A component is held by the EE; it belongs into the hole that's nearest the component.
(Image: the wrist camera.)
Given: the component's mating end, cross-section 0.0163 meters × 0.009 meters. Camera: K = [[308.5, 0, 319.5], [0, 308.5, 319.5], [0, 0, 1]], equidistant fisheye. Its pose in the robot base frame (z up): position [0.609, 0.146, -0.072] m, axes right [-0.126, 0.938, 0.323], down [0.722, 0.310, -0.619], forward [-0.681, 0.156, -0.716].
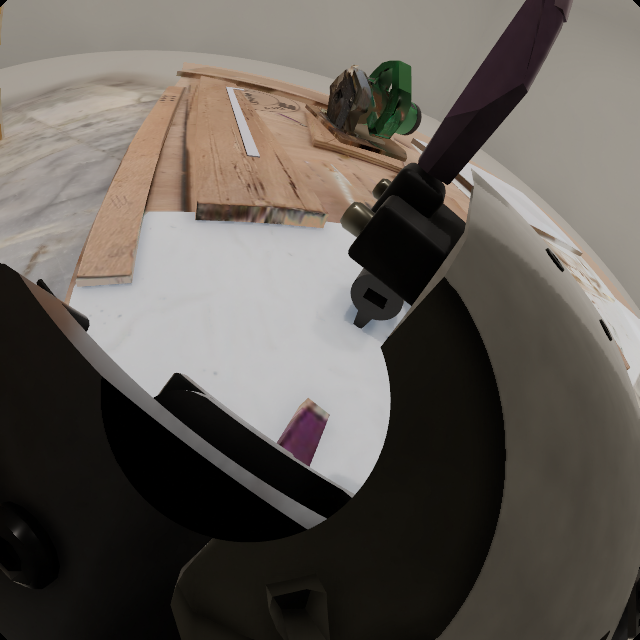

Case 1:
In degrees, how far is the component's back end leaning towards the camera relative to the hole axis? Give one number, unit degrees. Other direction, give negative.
12.0
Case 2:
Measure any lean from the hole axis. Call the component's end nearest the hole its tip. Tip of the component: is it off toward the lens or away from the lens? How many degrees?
Away from the lens, 12.0°
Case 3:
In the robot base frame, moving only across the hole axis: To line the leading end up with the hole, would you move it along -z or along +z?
+z
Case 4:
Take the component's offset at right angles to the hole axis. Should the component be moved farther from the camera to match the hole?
No
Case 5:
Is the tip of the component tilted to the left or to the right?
The tip is tilted to the left.
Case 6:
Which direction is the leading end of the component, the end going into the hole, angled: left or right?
left
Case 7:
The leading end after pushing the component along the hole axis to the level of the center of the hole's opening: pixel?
(374, 301)
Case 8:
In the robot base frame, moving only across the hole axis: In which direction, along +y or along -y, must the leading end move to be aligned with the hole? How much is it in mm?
0.0 mm
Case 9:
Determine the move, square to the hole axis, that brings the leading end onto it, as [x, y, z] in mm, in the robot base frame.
[0.0, 0.0, 3.1]
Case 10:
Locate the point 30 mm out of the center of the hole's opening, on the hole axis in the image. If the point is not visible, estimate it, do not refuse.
(362, 323)
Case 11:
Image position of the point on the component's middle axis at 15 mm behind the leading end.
(303, 431)
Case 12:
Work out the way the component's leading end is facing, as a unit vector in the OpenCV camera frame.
[0.32, -0.46, 0.83]
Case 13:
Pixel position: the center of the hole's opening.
(375, 298)
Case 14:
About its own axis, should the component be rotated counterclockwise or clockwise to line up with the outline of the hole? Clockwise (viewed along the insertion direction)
Counterclockwise
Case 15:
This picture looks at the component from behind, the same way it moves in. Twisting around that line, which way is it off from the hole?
Clockwise.
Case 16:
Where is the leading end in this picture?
(314, 409)
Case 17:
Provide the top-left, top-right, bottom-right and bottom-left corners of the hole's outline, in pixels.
(368, 287), (389, 300), (383, 309), (362, 296)
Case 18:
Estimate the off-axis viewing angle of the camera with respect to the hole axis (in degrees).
37.1
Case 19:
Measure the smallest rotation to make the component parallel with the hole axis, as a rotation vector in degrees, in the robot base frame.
[4, 11, -2]
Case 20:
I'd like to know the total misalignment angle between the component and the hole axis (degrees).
12.2
